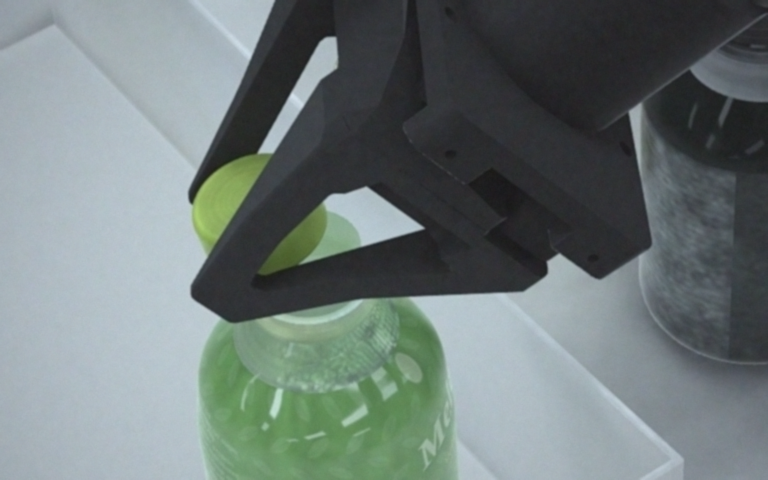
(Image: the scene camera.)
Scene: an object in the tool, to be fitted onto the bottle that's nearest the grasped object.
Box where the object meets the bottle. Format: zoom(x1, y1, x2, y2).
zoom(110, 70, 470, 430)
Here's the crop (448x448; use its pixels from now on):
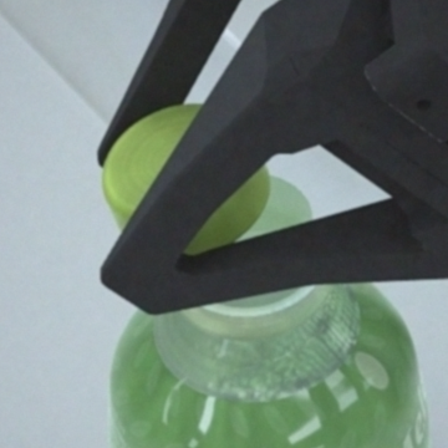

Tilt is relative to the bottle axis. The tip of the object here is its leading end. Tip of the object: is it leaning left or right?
Right.

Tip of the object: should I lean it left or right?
Left.

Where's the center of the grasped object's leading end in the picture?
[193, 200]

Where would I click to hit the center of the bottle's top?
[245, 221]

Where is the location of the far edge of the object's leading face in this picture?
[187, 143]

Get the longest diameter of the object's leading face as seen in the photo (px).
161

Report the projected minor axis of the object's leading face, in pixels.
111

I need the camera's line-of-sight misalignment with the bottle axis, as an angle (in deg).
43

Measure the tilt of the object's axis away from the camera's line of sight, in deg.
46

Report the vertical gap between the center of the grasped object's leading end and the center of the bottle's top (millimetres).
7.1

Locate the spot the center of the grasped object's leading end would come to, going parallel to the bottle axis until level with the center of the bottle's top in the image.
[197, 226]
